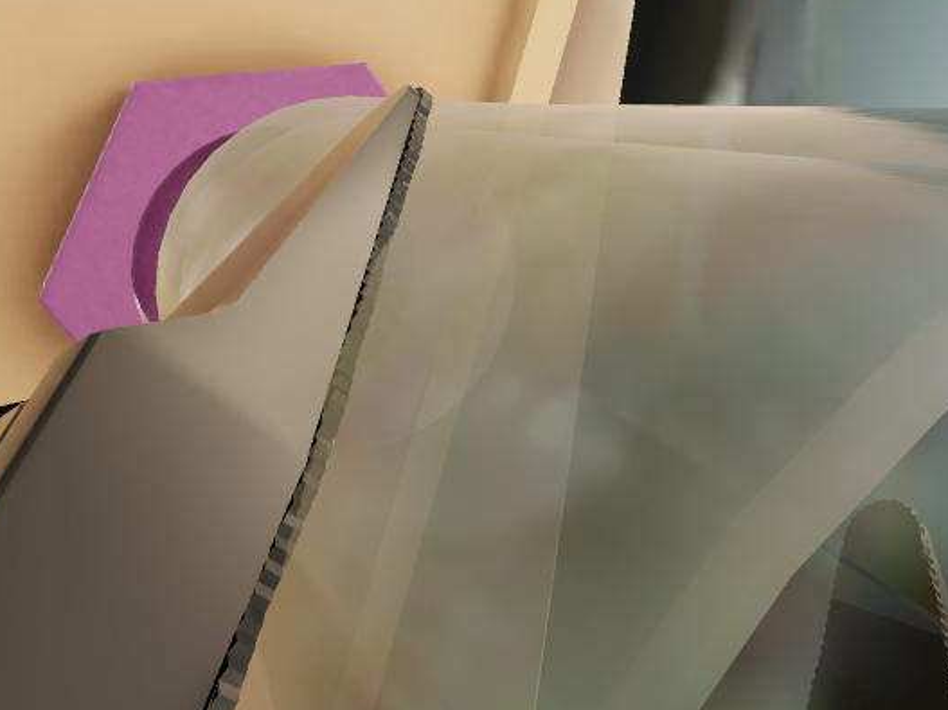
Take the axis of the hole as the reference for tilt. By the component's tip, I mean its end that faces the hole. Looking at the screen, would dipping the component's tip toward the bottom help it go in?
Yes

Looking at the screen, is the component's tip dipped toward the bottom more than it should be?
No

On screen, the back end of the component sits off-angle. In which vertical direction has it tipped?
Down

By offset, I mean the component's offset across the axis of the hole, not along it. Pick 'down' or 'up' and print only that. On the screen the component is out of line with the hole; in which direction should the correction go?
down

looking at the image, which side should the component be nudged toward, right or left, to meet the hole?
right
